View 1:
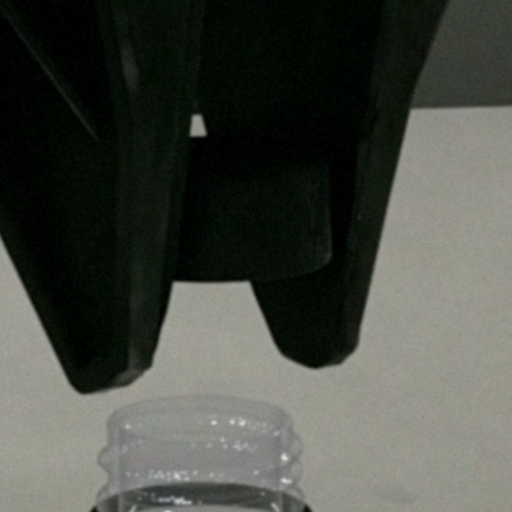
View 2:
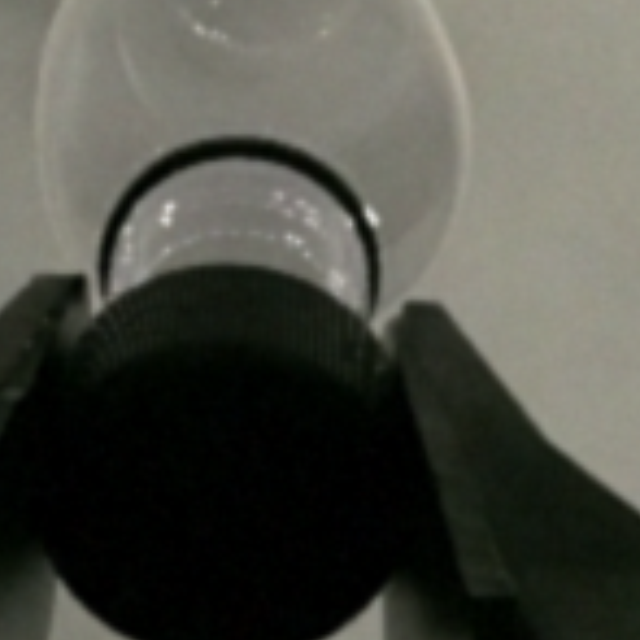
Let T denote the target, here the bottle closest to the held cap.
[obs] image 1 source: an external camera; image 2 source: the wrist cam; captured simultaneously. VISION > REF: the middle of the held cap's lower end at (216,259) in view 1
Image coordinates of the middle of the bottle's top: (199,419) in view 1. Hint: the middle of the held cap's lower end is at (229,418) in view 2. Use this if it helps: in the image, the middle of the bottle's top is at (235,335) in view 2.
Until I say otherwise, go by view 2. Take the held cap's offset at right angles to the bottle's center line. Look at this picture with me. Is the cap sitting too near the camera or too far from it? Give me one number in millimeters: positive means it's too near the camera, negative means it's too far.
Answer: +3.9 mm
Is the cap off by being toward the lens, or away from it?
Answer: Toward the lens, 3.9 mm.
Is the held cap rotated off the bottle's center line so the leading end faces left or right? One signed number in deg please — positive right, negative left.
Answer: +1
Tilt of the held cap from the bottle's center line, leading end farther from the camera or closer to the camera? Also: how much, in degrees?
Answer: closer, 2 deg
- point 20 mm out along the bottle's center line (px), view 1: (199,272)
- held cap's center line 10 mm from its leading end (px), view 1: (215,184)
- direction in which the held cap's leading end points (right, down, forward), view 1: [0.01, 0.98, 0.21]
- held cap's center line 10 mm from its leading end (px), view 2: (223,487)
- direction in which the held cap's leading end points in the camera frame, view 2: [0.03, -0.34, 0.94]
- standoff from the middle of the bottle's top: 22.6 mm
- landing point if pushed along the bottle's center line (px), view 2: (237,300)
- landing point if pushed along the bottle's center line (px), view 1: (217,425)
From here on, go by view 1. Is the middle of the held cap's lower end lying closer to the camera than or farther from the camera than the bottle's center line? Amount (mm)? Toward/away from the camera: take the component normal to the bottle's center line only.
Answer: closer, 3.2 mm
